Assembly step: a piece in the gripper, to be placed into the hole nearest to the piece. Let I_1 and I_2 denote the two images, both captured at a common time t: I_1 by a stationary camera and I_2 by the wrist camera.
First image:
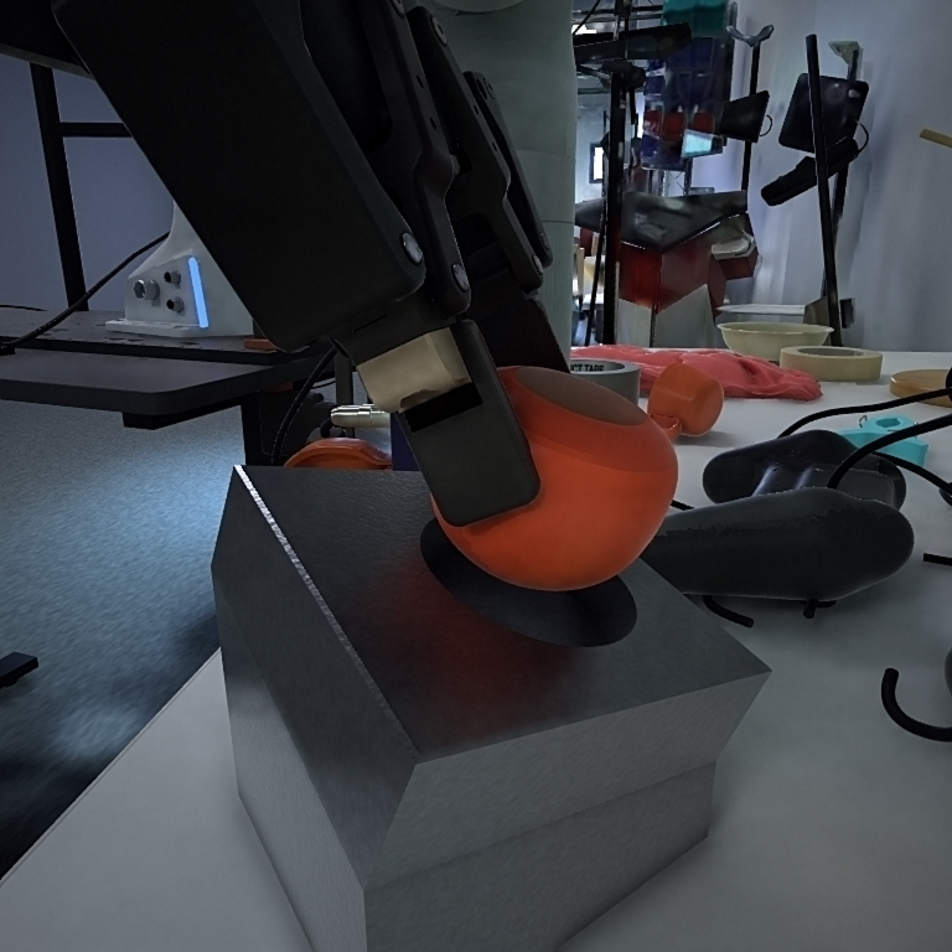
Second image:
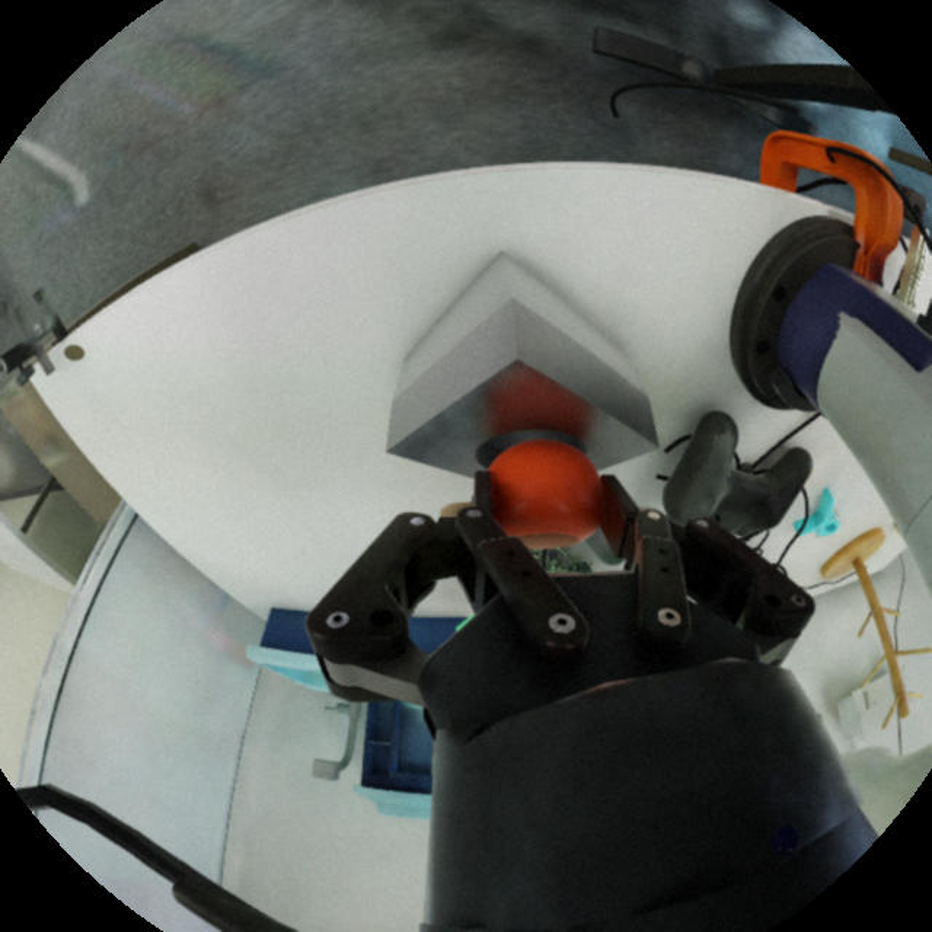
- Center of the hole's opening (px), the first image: [529, 570]
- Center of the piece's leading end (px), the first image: [516, 553]
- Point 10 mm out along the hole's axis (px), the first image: [544, 536]
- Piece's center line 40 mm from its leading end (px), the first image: [572, 408]
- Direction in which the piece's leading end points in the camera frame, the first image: [-0.30, 0.87, 0.39]
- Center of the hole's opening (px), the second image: [531, 455]
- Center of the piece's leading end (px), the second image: [540, 453]
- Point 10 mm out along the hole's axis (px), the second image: [532, 474]
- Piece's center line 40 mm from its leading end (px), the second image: [543, 533]
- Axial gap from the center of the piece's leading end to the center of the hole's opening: 0.7 mm
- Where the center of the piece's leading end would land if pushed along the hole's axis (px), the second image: [540, 452]
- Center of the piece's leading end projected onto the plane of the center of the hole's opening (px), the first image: [515, 555]
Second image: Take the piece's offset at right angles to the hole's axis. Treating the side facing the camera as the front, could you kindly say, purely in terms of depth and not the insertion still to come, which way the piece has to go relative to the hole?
Toward the back
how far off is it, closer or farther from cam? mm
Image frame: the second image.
closer, 4.0 mm
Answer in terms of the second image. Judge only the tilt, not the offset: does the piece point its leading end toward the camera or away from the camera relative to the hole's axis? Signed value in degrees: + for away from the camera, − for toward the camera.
2
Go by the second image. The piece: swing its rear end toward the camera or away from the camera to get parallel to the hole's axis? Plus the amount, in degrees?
Away, 2 degrees
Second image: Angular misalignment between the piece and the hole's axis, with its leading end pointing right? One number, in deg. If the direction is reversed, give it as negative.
1
